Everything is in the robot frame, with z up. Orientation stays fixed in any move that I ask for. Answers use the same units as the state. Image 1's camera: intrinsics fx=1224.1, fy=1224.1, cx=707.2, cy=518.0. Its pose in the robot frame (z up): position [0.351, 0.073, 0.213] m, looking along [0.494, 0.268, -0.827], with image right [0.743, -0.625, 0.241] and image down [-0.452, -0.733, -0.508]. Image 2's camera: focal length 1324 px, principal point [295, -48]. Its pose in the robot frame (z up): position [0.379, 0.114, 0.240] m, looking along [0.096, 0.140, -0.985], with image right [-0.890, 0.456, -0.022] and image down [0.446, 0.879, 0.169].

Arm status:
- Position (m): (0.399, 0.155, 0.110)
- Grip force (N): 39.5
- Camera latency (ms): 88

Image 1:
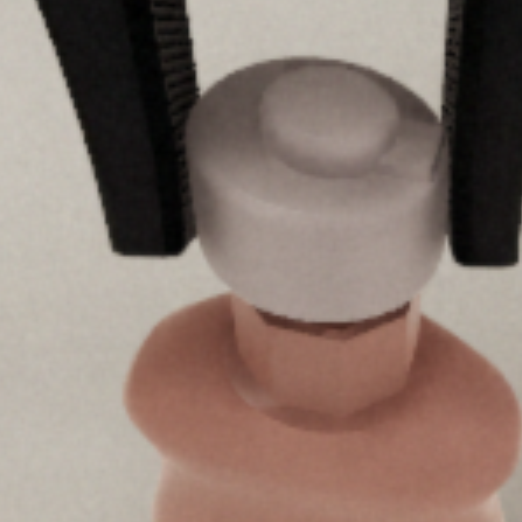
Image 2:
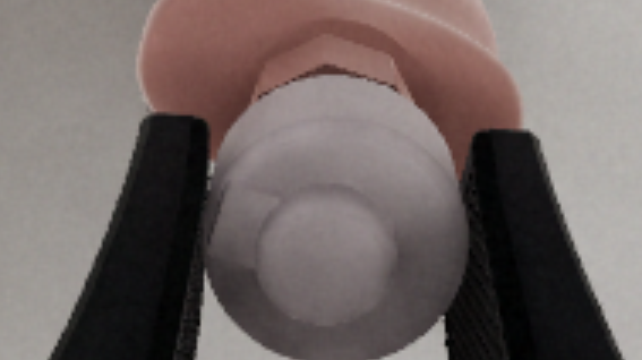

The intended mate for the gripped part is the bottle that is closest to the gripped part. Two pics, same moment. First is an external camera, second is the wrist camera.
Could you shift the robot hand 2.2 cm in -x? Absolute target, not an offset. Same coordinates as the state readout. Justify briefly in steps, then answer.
Now at (0.399, 0.155, 0.110)
Move by (-0.022, 0.000, 0.000)
x: 0.399 - 0.022 = 0.377
y: 0.155 + 0.000 = 0.155
z: 0.110 + 0.000 = 0.110
So: (0.377, 0.155, 0.110)

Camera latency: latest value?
88 ms

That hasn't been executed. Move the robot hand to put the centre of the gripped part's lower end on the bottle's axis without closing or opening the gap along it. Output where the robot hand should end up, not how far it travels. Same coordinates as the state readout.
(0.398, 0.152, 0.110)
